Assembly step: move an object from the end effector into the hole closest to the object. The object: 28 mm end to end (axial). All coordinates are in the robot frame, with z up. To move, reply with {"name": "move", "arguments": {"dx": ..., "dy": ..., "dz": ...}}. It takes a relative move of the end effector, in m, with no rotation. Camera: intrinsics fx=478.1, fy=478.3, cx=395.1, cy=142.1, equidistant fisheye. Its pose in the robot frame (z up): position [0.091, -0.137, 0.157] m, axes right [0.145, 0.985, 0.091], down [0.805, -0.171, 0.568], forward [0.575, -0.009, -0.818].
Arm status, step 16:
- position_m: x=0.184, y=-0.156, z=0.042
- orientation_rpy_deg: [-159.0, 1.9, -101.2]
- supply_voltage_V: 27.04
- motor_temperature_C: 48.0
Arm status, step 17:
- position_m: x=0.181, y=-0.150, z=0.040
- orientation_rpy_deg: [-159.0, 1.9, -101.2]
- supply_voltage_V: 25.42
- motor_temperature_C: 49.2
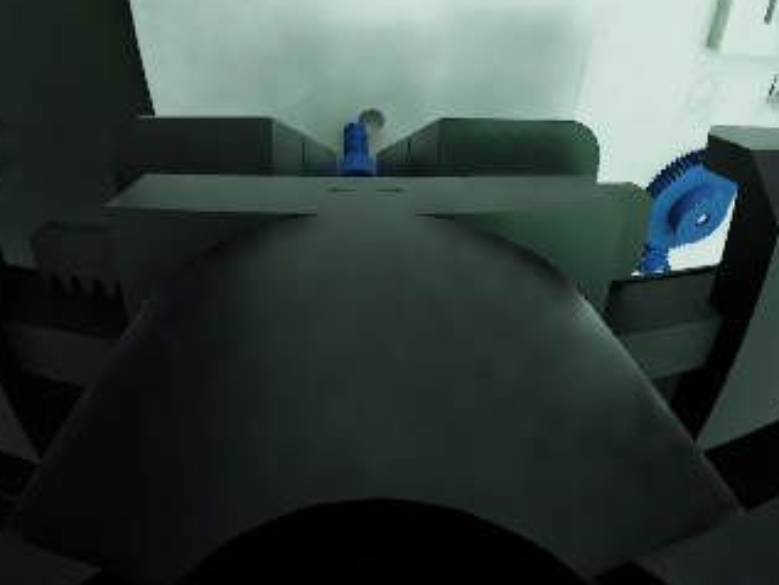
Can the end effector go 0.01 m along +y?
{"name": "move", "arguments": {"dx": 0.000, "dy": 0.010, "dz": 0.000}}
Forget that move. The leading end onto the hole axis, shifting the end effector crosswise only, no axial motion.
{"name": "move", "arguments": {"dx": -0.002, "dy": 0.006, "dz": 0.000}}
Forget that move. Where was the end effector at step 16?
x=0.184, y=-0.156, z=0.042
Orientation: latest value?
[-159.0, 1.9, -101.2]
